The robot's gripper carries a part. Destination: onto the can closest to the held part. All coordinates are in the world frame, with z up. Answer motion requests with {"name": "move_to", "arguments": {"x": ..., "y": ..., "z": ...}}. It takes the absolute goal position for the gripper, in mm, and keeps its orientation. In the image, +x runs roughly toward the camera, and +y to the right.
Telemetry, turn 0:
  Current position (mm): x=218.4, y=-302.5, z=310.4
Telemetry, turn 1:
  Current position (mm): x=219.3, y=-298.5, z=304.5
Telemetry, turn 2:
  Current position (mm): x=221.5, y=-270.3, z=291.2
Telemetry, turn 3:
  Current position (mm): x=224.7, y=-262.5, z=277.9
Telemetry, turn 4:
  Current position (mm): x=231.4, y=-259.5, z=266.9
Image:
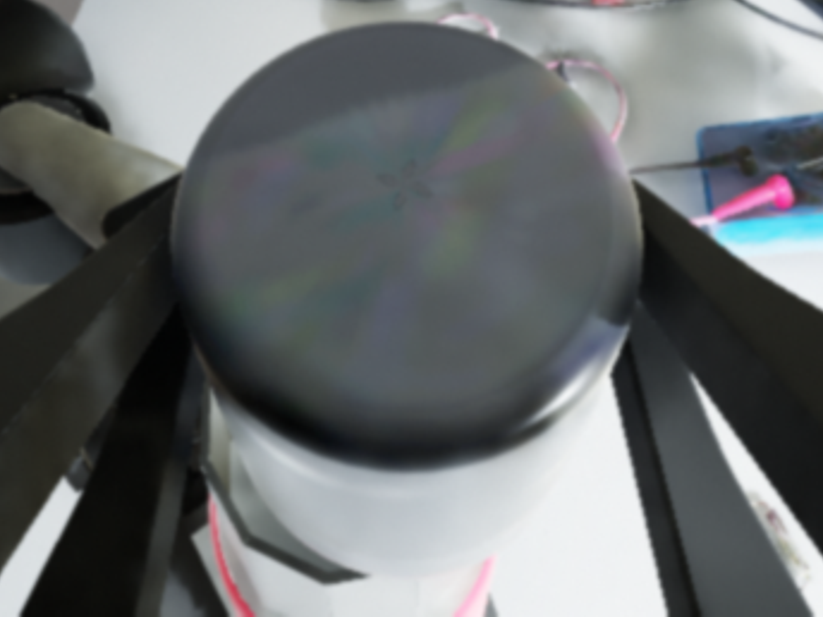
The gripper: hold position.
{"name": "move_to", "arguments": {"x": 231.4, "y": -259.5, "z": 266.9}}
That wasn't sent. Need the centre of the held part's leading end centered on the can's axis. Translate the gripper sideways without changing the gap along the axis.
{"name": "move_to", "arguments": {"x": 234.7, "y": -267.5, "z": 266.9}}
